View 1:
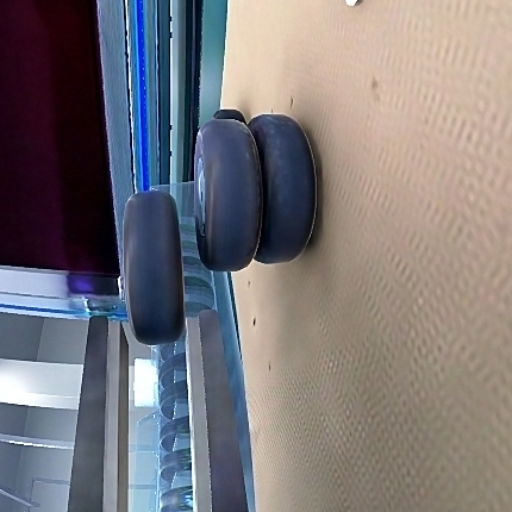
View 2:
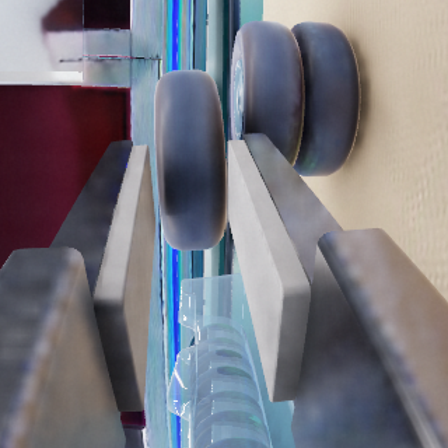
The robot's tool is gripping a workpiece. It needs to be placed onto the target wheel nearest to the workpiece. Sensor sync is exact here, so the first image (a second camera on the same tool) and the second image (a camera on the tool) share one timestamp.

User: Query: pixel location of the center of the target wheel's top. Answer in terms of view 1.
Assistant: (198, 195)
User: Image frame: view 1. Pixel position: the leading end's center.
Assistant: (180, 266)
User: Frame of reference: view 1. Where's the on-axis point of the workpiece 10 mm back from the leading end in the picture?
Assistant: (145, 268)
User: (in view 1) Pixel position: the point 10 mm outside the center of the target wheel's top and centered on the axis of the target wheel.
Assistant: (163, 196)
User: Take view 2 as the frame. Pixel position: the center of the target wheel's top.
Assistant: (236, 99)
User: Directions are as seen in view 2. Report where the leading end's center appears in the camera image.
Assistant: (219, 158)
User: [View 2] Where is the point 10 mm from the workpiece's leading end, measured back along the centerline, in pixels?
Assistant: (178, 161)
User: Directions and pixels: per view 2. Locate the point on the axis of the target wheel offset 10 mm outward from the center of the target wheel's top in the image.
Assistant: (199, 98)
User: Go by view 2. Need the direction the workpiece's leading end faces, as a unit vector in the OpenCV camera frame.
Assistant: [1.00, -0.06, 0.03]
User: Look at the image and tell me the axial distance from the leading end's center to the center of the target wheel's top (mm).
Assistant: 5.5 mm
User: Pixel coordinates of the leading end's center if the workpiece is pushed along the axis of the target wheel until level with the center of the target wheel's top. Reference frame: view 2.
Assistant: (241, 159)
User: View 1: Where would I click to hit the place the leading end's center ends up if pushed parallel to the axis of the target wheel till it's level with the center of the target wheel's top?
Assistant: (200, 265)
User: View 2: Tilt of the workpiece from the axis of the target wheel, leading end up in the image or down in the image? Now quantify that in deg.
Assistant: Up, 3 deg
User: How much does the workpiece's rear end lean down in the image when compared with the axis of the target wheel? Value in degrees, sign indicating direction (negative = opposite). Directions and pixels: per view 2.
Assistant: 3
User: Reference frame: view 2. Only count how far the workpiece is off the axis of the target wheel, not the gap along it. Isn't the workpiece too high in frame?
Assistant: No
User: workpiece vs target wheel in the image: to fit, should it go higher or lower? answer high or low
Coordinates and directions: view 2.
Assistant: high
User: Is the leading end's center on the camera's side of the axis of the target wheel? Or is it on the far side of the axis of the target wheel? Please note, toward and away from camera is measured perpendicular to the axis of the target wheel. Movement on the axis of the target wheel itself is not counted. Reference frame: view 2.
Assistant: Camera's side
